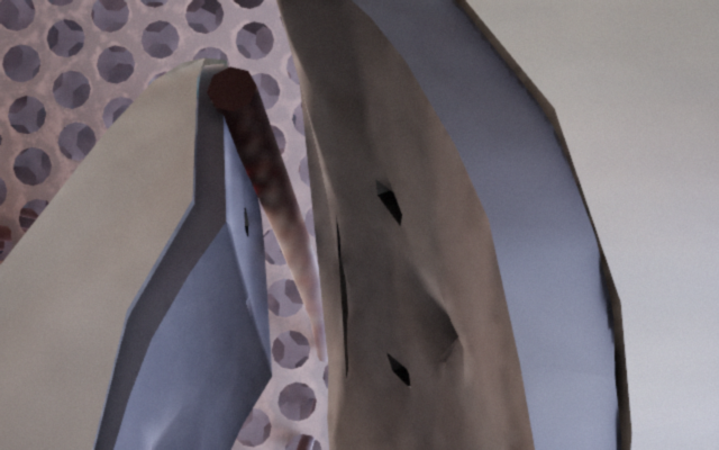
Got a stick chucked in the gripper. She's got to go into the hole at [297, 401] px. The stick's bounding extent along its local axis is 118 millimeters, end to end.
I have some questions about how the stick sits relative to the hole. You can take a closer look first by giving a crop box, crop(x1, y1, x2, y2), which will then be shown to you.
crop(220, 240, 430, 450)
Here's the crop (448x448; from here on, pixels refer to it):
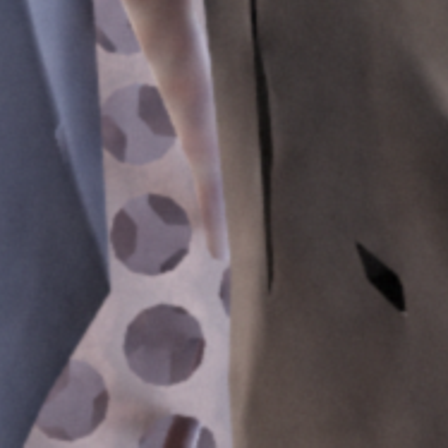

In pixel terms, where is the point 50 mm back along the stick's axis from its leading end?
(186, 140)

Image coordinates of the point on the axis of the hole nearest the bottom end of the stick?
(160, 354)

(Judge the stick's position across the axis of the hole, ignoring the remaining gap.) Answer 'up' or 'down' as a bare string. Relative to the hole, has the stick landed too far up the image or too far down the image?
up

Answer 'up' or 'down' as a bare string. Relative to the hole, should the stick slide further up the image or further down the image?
down

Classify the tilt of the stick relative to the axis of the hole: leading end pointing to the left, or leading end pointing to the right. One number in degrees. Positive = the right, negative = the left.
0.1

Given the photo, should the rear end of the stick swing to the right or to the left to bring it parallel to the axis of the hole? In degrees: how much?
right, 0.1 deg

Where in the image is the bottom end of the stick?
(222, 246)

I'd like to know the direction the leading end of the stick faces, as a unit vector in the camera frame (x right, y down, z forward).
[0.01, 0.30, 0.96]

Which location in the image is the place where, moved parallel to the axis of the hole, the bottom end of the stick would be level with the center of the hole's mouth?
(225, 239)

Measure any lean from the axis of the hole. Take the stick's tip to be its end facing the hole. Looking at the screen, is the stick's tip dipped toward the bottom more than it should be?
Yes

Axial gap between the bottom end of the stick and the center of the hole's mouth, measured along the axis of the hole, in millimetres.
Can't tell exactly from nearly end-on: roughly 0 to 14 mm. A side view would help.

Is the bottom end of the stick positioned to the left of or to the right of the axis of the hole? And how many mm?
right, 6.0 mm

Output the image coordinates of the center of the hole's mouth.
(164, 345)
